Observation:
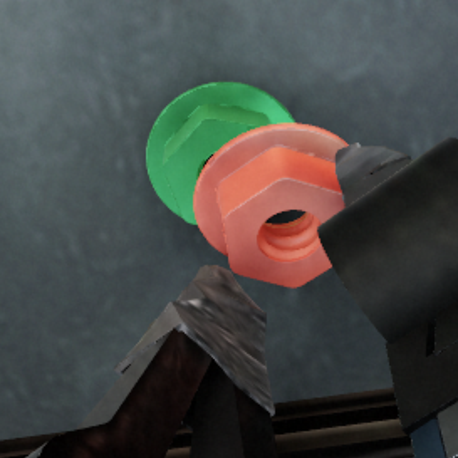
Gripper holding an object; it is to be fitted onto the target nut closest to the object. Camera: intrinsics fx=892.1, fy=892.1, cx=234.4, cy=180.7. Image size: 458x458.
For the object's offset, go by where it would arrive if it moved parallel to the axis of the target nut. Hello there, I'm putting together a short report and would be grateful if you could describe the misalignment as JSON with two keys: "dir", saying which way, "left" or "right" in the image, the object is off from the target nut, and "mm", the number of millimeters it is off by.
{"dir": "right", "mm": 10.1}
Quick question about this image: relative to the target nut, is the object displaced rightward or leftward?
It's displaced rightward.
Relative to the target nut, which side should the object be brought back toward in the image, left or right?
Left
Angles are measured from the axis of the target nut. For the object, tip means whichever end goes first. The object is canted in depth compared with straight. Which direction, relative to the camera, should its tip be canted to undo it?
Away from the camera
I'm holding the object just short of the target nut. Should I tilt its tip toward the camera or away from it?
Away from the camera.
